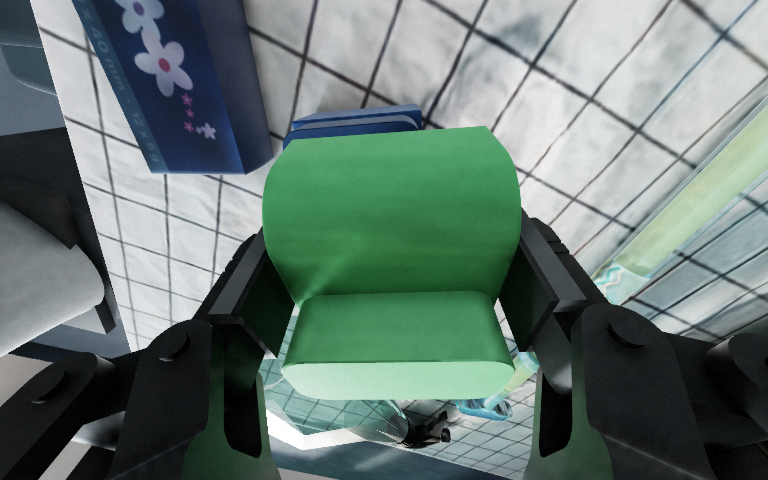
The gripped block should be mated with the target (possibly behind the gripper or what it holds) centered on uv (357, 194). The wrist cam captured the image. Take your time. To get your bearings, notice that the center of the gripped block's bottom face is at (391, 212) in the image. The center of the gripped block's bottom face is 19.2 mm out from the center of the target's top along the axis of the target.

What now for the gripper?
Tilt the gripped block's back end 4° to the left and 9° nearer to the camera, pivoting on its leading end. Move the gripped block 16.0 mm to the left and 4.2 mm further from the camera. Then guide it straight on.

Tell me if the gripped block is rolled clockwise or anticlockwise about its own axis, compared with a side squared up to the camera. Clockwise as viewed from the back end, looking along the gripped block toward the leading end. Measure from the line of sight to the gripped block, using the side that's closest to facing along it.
anticlockwise

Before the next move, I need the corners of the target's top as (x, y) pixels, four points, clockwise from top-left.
(276, 130), (422, 118), (422, 245), (310, 249)

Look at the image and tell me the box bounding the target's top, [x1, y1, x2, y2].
[276, 118, 422, 249]

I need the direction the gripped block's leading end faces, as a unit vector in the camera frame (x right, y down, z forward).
[0.02, -0.67, 0.74]

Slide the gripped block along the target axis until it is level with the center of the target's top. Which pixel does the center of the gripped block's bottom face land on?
(393, 194)
